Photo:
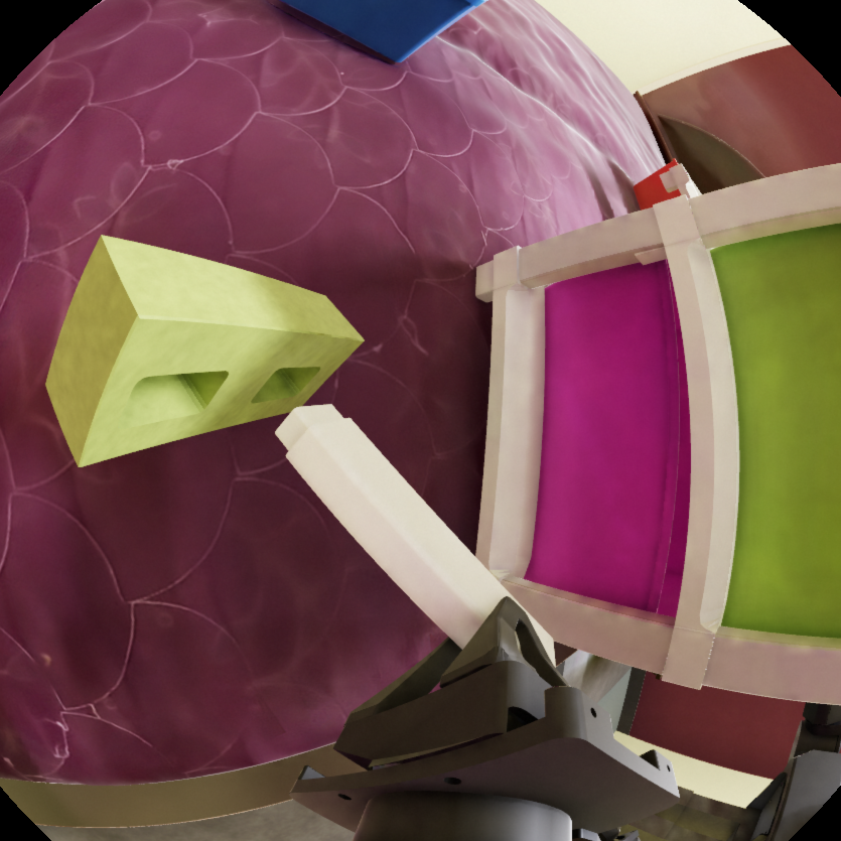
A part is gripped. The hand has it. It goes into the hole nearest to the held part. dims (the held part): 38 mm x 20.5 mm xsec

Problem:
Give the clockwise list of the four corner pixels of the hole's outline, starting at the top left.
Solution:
(277, 368), (323, 366), (296, 396), (248, 404)

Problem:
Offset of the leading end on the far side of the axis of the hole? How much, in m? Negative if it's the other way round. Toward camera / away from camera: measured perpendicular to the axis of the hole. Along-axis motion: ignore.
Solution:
-0.0004

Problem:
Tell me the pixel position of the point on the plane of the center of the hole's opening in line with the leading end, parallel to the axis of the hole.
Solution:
(282, 388)

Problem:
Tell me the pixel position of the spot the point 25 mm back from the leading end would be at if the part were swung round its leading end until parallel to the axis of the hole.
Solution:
(339, 460)

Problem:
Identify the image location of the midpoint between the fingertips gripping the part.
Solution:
(494, 617)

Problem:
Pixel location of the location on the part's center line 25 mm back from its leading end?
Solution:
(340, 459)

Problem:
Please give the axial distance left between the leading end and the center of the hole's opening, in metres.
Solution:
0.0180

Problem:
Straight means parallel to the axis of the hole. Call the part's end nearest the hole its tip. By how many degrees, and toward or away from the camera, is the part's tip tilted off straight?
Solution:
4 degrees, away from the camera.

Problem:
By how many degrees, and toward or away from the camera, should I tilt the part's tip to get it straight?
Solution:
4 degrees, toward the camera.

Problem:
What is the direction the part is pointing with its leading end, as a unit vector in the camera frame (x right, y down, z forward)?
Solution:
[-0.67, -0.74, 0.07]

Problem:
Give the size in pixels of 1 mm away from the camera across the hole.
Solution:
0.7

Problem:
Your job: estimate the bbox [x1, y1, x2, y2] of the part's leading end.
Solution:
[273, 403, 333, 434]

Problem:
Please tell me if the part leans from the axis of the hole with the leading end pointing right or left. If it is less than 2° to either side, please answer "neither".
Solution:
neither

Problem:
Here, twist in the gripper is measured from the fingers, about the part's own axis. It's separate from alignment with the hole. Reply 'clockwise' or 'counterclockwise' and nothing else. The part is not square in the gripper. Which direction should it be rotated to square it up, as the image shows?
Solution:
counterclockwise

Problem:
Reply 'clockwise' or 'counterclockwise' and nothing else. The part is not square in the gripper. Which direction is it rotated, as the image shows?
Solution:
clockwise

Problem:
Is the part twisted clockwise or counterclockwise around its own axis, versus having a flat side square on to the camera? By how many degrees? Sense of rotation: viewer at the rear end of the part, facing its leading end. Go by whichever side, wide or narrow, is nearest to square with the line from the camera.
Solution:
27° counterclockwise

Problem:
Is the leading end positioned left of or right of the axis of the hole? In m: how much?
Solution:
0.0034 m left

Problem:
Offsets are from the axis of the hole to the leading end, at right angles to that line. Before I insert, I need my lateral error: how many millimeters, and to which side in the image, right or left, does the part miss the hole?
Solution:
3.4 mm, left

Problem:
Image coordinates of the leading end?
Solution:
(305, 417)
